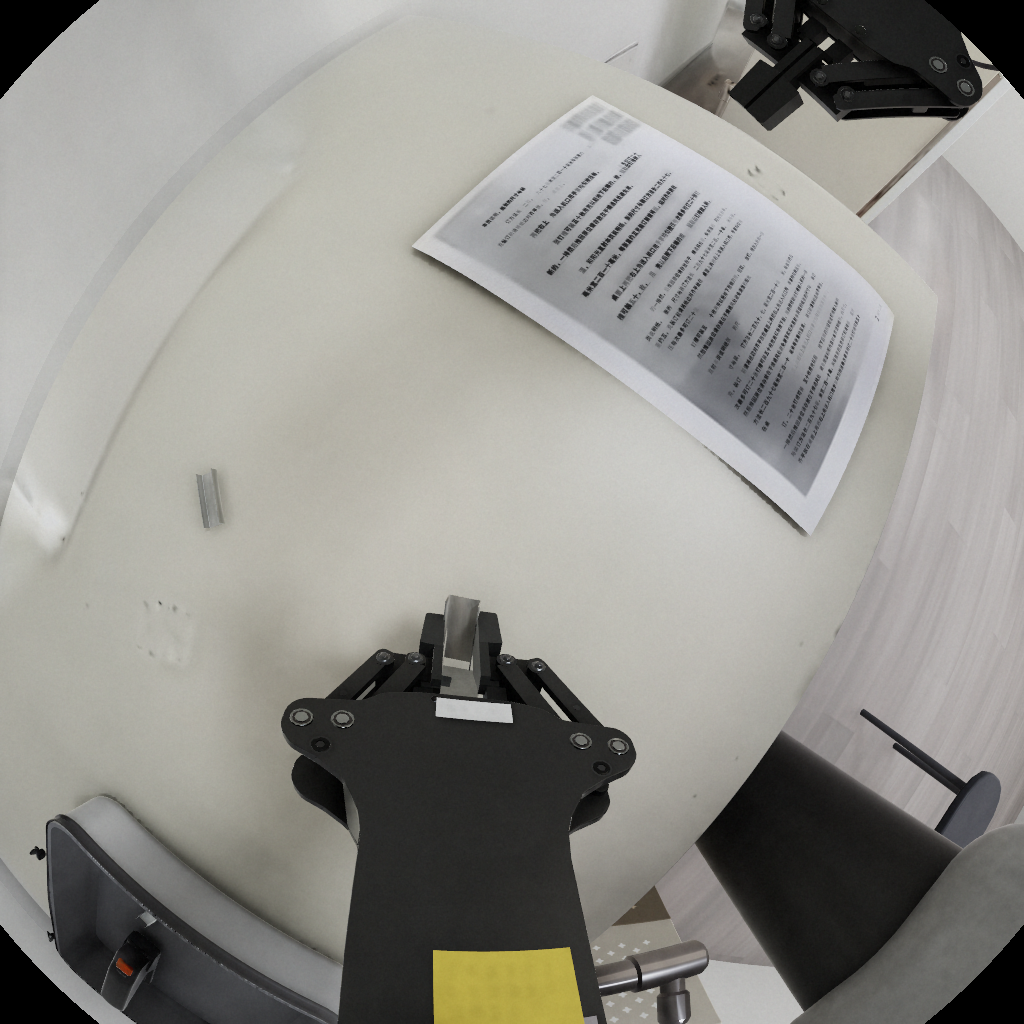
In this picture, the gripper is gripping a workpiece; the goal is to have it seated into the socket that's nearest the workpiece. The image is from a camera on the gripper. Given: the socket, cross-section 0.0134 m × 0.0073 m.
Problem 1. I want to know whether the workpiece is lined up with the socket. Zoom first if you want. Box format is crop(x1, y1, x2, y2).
crop(390, 590, 520, 720)
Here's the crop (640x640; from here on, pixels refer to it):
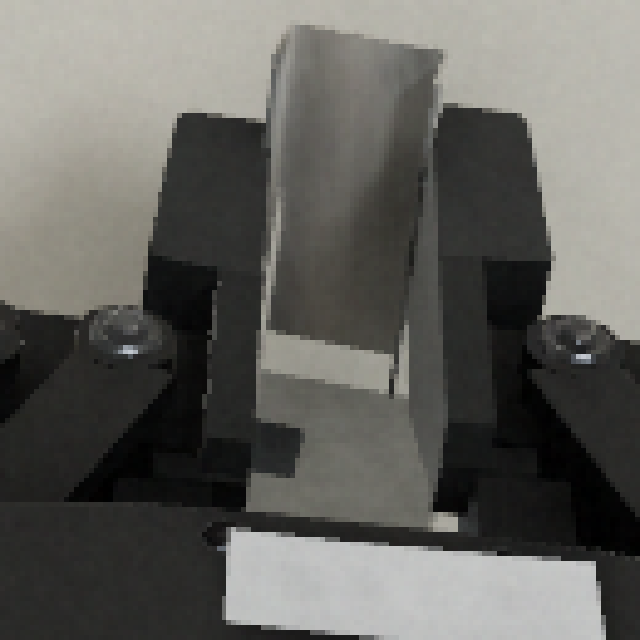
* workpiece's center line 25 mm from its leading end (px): x=359, y=84
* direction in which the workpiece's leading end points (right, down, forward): [-0.16, 0.96, 0.23]
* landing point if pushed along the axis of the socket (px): x=308, y=458
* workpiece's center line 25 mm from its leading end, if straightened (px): x=359, y=82
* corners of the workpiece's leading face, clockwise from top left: x=253, y=324, x=404, y=354, x=392, y=397, x=236, y=366

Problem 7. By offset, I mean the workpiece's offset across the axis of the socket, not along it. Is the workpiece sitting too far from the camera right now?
No
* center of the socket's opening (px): x=219, y=438

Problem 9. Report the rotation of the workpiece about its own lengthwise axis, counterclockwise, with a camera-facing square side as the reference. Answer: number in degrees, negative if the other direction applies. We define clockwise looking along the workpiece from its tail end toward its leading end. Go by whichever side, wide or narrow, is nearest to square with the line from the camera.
-6
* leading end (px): x=321, y=360
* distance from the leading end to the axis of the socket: 8 mm
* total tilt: 1°
